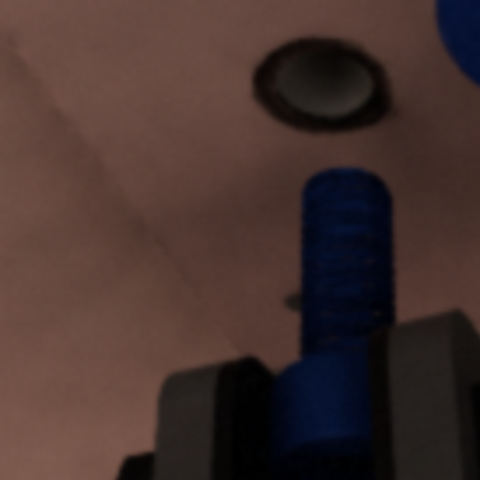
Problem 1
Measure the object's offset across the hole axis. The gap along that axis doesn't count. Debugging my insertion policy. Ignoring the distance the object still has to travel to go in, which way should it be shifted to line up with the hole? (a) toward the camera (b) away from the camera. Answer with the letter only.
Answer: a

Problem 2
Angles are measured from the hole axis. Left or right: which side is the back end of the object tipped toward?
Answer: Right

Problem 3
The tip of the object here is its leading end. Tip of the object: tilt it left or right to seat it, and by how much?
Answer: Right by 2.1°

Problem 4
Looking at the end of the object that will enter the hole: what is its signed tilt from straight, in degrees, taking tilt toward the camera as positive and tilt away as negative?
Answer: 3.2°

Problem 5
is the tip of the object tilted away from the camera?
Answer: no

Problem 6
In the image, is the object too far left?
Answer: No

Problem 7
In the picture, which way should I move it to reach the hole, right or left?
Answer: left
